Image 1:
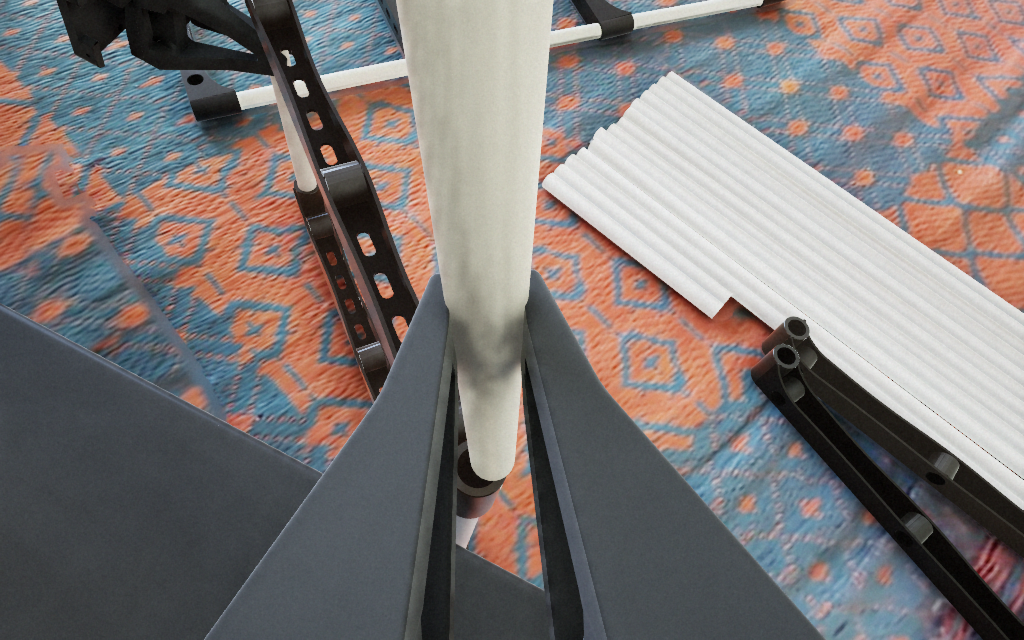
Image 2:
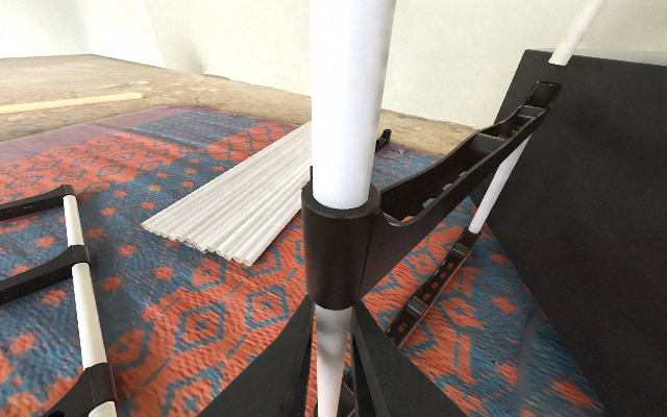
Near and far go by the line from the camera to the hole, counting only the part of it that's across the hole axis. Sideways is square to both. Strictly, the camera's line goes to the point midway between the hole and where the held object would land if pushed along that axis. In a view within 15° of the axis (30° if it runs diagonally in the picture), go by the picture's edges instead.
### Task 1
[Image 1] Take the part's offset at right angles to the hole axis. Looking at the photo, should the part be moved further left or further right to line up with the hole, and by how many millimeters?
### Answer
Further left, 3.6 mm
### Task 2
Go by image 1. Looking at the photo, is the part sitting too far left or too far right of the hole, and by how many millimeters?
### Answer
Too far right, 3.6 mm
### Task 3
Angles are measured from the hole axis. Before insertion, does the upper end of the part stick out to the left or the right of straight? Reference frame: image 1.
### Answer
left
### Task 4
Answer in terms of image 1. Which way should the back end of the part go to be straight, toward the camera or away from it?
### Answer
Away from the camera, by 3°.
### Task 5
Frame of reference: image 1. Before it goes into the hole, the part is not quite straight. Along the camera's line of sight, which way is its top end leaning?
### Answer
Toward the camera
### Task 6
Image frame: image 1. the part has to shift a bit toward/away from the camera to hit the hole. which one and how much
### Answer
away, 0.6 mm
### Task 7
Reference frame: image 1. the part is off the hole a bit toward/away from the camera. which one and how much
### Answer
toward, 0.6 mm
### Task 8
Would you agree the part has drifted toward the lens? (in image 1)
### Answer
Yes
